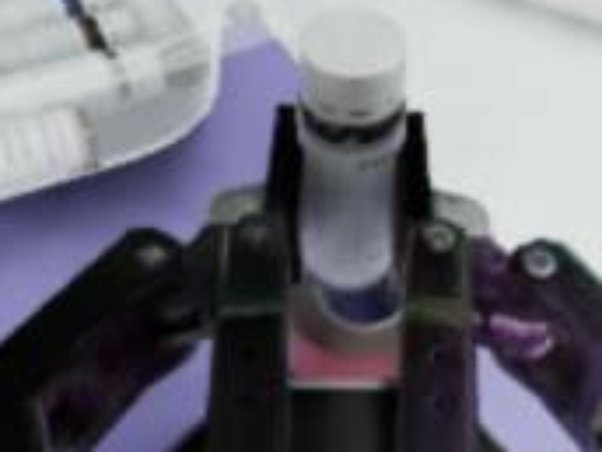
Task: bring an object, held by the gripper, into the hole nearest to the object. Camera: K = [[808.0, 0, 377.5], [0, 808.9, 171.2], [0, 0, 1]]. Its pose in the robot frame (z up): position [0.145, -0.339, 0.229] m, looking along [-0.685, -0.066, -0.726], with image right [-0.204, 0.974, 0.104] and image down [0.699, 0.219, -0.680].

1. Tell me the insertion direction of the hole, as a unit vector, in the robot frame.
[0.00, 0.00, -1.00]

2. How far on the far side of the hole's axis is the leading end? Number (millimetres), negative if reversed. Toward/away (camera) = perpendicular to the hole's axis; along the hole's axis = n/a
-12

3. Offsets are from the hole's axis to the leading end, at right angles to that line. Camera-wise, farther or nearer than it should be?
Nearer

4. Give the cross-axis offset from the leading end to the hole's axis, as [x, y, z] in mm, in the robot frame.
[-12.1, 4.7, 0.0]

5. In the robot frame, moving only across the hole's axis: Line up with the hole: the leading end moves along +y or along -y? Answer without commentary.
+y

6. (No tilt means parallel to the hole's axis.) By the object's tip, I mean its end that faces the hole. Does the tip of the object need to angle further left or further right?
Further left

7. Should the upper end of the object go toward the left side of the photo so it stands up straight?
No

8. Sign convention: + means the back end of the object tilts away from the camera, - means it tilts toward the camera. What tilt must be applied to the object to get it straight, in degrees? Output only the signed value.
+3

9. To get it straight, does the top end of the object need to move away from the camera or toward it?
Away
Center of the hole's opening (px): (365, 286)
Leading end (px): (347, 260)
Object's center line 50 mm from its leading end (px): (351, 133)
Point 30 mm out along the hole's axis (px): (375, 223)
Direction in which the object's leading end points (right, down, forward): [-0.04, 0.64, 0.76]
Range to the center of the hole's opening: 24.7 cm
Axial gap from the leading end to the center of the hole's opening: 27 mm
